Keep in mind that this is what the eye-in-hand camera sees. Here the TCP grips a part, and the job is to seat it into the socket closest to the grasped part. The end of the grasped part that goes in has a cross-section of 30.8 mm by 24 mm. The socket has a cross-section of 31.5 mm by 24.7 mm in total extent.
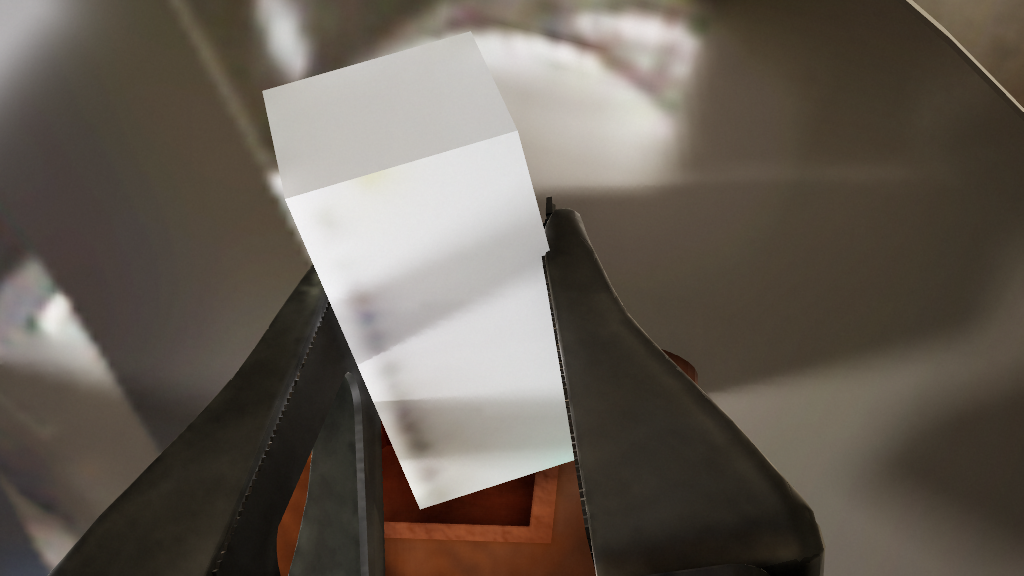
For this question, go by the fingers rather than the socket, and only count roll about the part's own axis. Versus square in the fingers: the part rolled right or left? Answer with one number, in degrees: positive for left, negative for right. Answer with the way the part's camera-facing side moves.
-12
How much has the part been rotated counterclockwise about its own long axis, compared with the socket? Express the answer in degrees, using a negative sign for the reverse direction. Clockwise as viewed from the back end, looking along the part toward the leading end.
22
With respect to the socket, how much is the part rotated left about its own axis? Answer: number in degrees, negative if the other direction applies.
-22
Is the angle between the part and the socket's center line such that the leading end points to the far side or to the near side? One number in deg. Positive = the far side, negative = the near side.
-1
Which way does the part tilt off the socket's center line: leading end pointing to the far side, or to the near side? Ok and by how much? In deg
1° to the near side
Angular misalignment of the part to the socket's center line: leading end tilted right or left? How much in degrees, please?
1° right
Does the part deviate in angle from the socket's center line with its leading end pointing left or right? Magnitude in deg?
1° right
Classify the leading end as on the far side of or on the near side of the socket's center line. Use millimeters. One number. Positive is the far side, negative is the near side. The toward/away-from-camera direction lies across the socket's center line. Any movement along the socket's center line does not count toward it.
2.9
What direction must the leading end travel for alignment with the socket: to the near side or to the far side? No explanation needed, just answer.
Near side
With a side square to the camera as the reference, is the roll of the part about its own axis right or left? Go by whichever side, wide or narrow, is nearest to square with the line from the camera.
Right
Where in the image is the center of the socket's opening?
(442,457)
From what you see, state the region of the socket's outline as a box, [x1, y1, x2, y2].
[333, 396, 544, 526]
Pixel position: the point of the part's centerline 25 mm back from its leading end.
(466,322)
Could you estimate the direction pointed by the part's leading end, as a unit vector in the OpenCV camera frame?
[0.15, 0.69, 0.71]
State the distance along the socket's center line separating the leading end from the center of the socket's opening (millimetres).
1.9
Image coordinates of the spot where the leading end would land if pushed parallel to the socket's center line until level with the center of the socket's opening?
(494,429)
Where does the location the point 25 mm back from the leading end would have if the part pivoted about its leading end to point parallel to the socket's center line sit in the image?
(470,322)
